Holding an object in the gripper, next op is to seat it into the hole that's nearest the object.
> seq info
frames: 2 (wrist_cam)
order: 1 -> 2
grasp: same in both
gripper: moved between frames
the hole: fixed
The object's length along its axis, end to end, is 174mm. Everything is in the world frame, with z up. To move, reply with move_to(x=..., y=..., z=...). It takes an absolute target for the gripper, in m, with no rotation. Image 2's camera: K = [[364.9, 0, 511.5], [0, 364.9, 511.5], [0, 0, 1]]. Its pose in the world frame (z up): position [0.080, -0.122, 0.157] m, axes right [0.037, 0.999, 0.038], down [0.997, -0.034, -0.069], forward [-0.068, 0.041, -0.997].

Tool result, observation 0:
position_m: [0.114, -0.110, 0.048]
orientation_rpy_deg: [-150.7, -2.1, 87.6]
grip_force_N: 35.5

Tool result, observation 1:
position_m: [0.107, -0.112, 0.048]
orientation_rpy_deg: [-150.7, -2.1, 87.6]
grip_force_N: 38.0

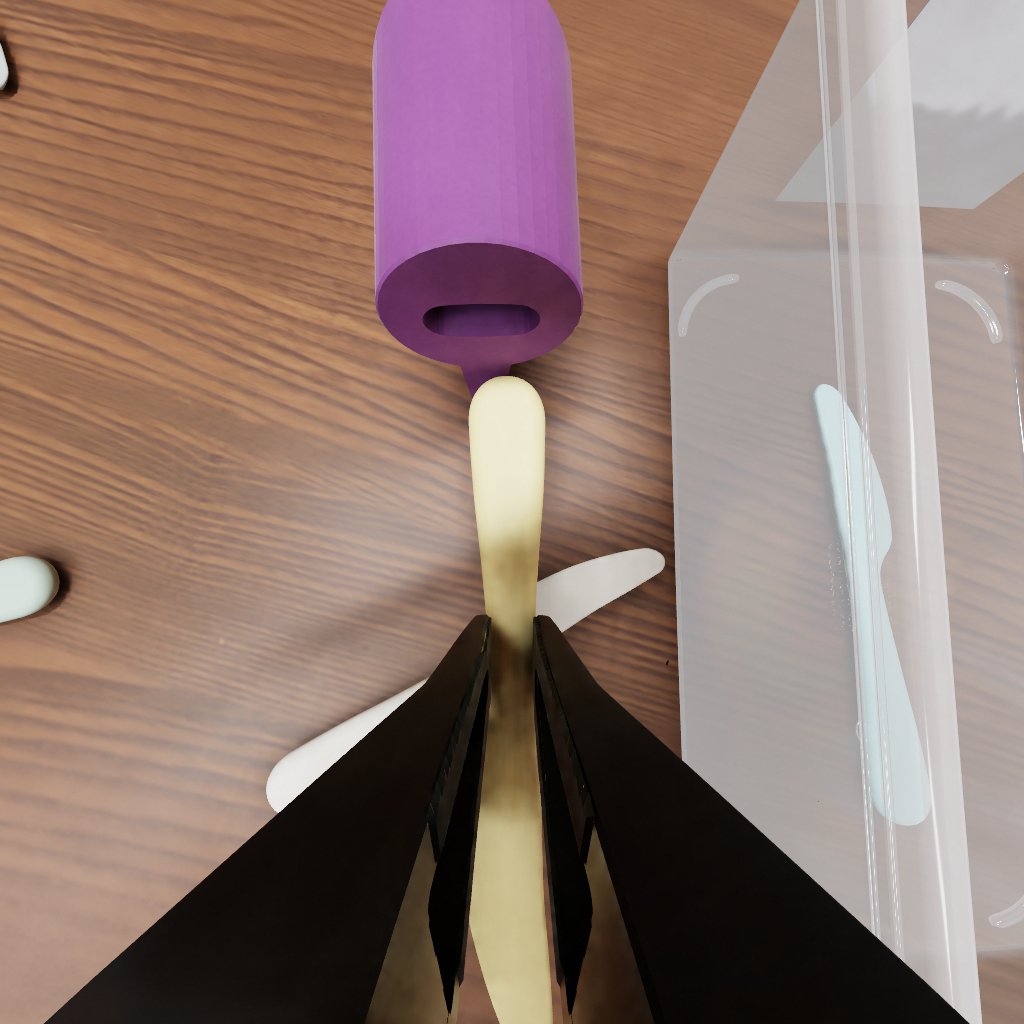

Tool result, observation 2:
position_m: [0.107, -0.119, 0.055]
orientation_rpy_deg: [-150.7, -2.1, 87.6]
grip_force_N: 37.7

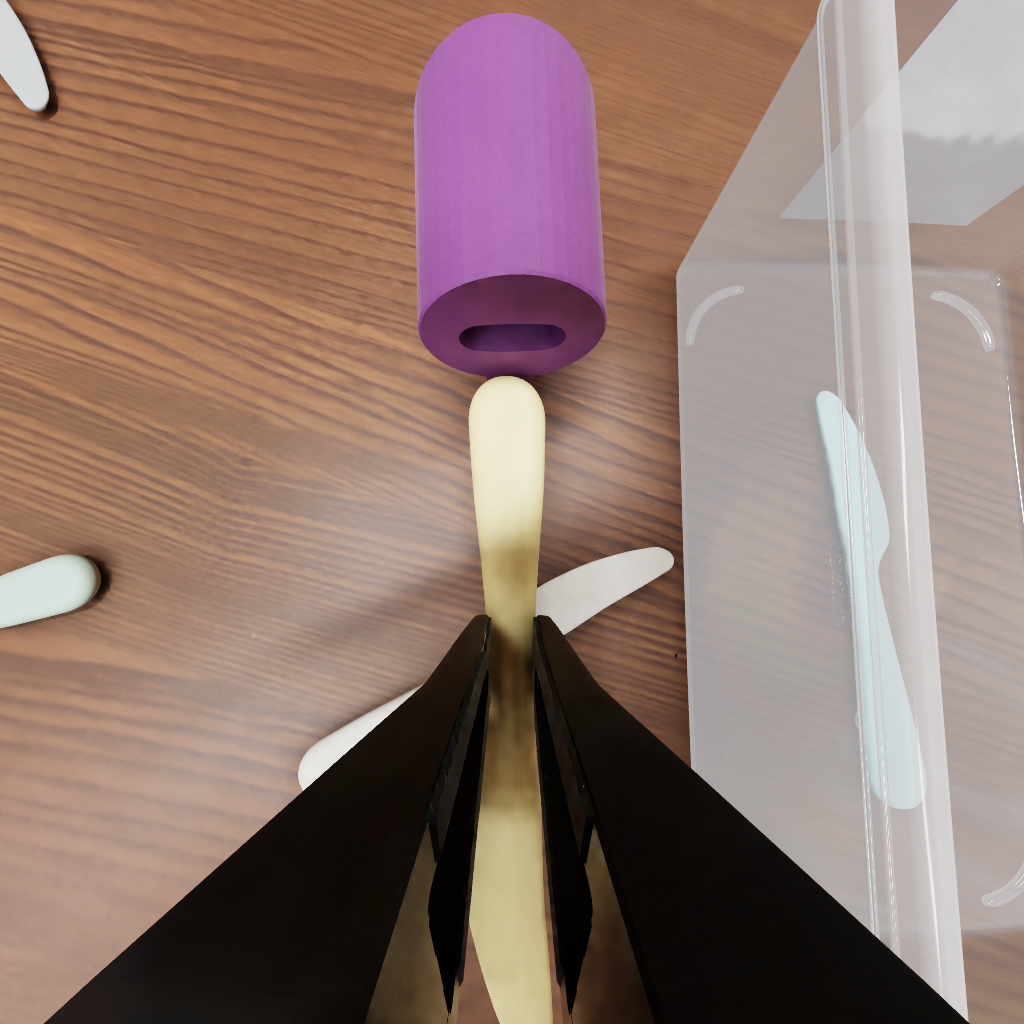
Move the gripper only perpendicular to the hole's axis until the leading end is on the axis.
move_to(x=0.107, y=-0.118, z=0.072)
